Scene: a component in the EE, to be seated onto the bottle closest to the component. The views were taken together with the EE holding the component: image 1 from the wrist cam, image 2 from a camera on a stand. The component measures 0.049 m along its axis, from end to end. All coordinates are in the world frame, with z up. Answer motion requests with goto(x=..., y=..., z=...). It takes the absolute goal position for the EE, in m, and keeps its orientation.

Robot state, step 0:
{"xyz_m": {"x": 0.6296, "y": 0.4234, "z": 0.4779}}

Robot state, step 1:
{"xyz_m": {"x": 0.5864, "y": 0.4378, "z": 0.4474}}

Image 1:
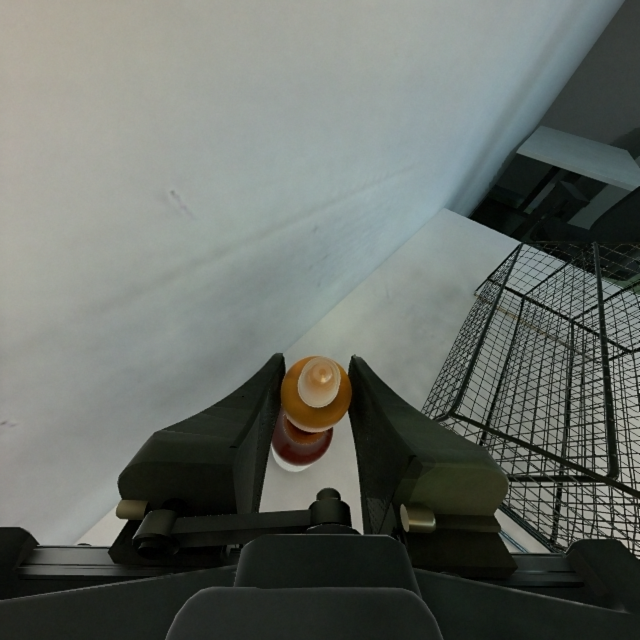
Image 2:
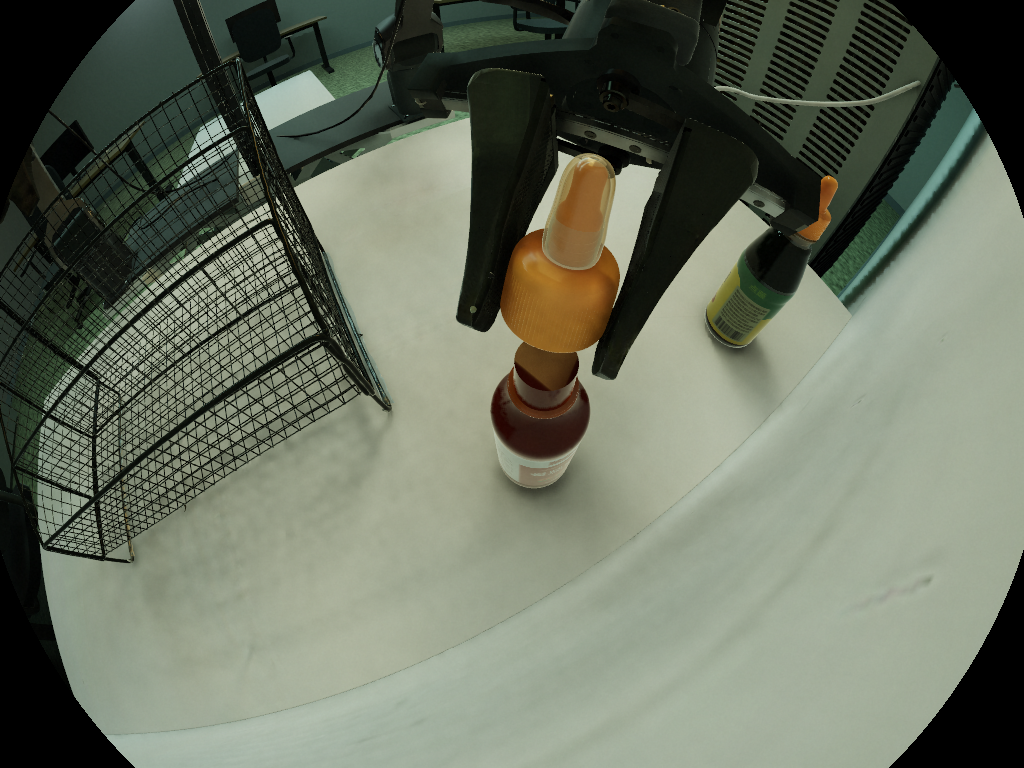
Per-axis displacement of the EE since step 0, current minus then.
{"x": -0.0432, "y": 0.0144, "z": -0.0305}

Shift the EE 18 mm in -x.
goto(x=0.5684, y=0.4378, z=0.4474)
